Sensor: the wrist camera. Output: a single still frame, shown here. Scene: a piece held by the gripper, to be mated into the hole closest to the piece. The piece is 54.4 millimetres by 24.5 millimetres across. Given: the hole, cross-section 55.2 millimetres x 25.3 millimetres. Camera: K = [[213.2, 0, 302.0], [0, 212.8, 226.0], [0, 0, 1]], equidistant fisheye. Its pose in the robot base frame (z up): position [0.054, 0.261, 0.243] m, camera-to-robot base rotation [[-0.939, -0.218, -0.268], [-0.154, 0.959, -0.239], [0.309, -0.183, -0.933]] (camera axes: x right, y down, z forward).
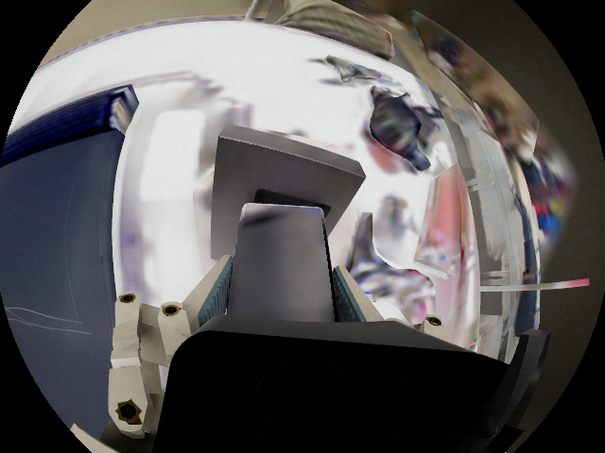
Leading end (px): [282, 215]
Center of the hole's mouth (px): [290, 210]
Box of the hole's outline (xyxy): [250, 187, 332, 229]
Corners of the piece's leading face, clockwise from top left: [244, 201], [322, 206], [316, 227], [246, 224]
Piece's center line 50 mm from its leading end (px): [281, 280]
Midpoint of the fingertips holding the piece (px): [282, 274]
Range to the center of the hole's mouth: 15.5 cm
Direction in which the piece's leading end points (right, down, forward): [-0.05, -0.76, 0.64]
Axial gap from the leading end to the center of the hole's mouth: 6.6 mm
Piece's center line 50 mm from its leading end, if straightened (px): [279, 278]
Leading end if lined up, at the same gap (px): [290, 216]
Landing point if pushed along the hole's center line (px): [282, 209]
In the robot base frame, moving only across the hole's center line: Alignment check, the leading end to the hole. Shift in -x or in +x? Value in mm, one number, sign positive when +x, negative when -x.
-5.8
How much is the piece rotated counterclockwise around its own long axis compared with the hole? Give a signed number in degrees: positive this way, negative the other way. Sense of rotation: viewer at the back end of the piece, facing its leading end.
11.6
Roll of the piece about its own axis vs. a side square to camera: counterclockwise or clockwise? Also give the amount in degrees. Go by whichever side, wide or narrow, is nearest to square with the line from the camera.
Clockwise, 3.1°
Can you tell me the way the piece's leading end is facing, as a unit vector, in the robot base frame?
[0.04, -0.88, -0.48]
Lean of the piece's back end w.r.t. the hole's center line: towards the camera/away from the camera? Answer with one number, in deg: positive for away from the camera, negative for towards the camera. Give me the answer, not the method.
3.4
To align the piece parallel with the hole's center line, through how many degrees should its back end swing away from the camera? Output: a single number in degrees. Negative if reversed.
-3.4
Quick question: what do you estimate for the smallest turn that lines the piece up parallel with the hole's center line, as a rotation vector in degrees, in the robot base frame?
[3, 1, -2]
